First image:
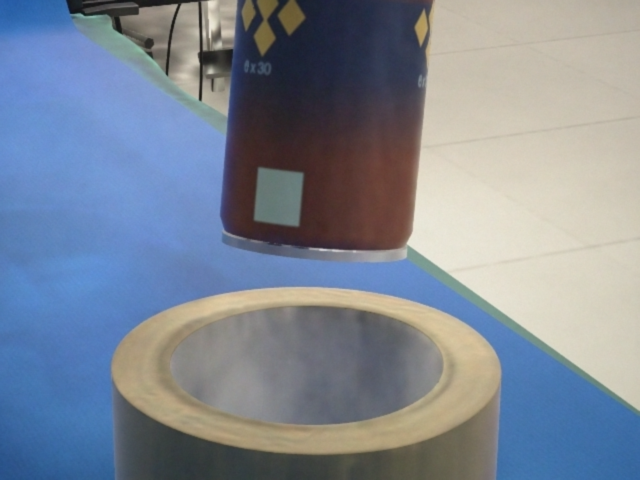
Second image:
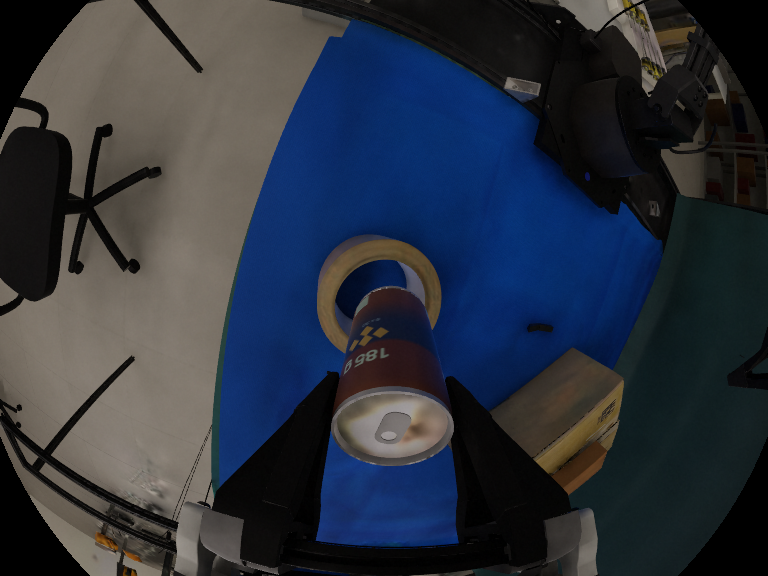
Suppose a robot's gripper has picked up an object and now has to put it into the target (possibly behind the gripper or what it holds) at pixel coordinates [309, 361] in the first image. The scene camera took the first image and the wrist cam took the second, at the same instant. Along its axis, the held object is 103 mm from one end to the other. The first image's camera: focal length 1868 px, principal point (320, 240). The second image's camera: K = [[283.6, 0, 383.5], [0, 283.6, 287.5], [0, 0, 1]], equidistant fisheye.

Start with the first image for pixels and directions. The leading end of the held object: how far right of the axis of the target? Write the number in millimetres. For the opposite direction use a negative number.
0.7
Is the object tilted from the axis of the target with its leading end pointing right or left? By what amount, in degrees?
3.9 degrees left
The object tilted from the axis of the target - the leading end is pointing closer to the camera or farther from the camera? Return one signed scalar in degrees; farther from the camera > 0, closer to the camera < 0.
-14.6
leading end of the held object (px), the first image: (314, 247)
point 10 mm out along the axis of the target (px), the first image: (309, 328)
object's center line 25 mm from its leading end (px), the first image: (322, 156)
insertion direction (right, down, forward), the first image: [-0.02, 0.93, 0.37]
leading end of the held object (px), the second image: (391, 318)
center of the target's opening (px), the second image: (381, 304)
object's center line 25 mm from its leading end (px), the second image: (391, 337)
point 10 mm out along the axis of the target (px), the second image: (384, 308)
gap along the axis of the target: 33.9 mm
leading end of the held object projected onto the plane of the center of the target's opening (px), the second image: (381, 303)
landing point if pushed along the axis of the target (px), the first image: (311, 361)
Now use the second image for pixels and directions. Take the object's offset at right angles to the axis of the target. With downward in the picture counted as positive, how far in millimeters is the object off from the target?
-0.7 mm
